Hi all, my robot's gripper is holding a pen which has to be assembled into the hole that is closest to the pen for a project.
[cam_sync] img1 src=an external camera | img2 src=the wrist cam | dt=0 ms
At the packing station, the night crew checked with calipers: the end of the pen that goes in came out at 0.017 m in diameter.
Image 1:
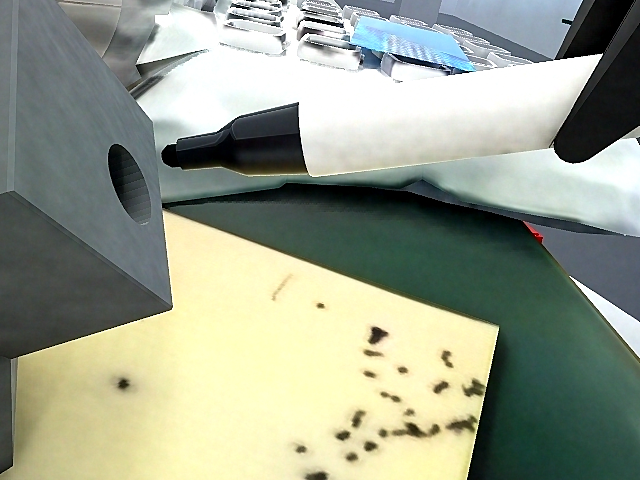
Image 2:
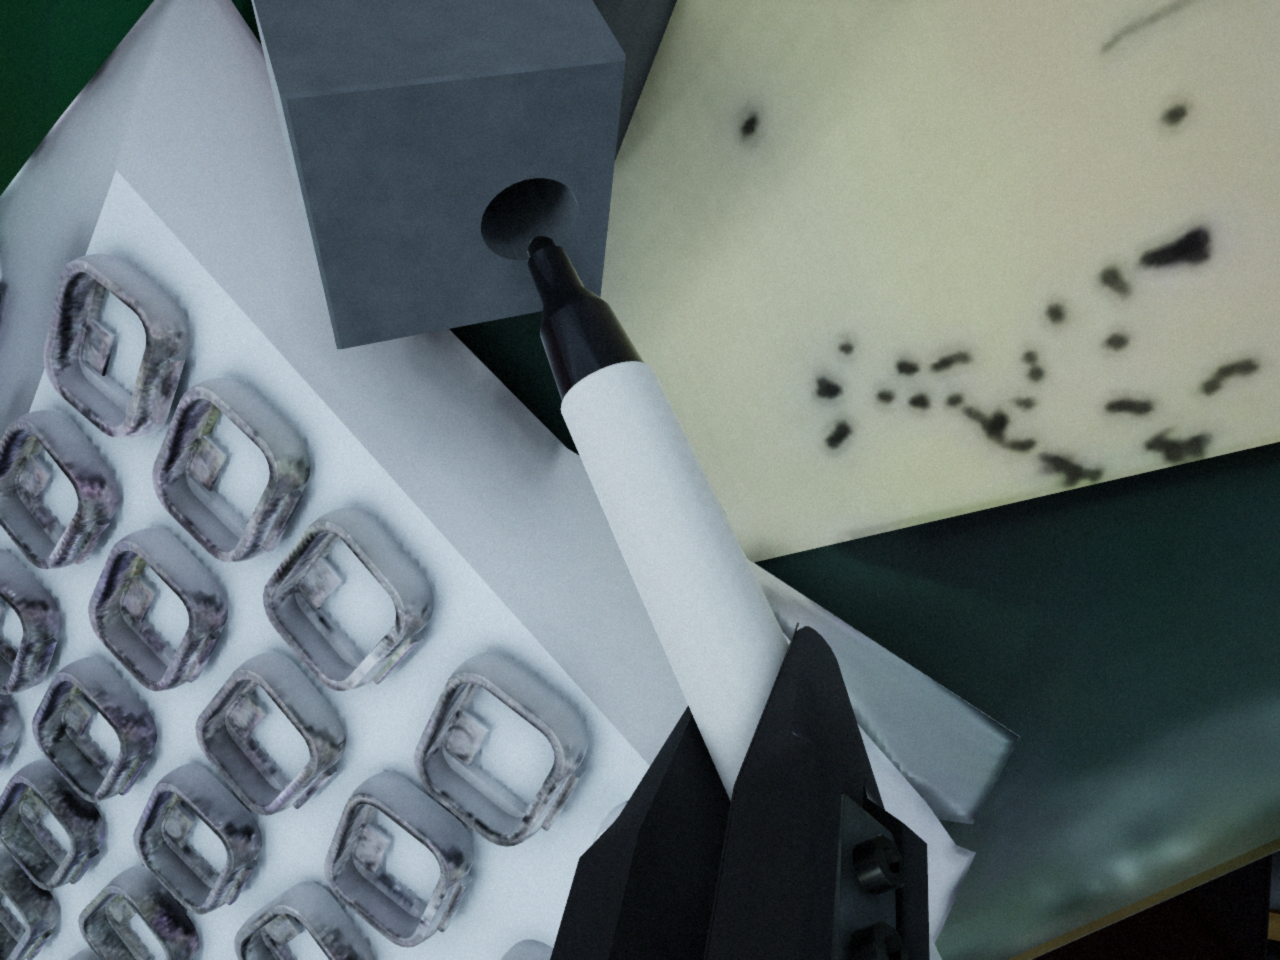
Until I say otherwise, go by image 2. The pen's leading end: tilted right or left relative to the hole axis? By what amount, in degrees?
0°
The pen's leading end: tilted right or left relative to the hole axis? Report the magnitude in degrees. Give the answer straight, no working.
0°
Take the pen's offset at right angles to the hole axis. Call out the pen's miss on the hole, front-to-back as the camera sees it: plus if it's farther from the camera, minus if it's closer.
-3.6 mm
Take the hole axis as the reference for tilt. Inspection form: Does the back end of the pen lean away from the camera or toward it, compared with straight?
The back end leans 11° away from the camera.
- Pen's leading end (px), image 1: (161, 157)
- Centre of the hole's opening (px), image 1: (130, 184)
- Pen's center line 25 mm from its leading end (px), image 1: (271, 142)
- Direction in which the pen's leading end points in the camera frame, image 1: [-0.99, 0.11, 0.13]
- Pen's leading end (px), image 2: (537, 238)
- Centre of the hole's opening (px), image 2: (530, 220)
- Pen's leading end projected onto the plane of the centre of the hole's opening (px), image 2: (522, 207)
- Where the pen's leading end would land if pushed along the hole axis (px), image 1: (126, 169)
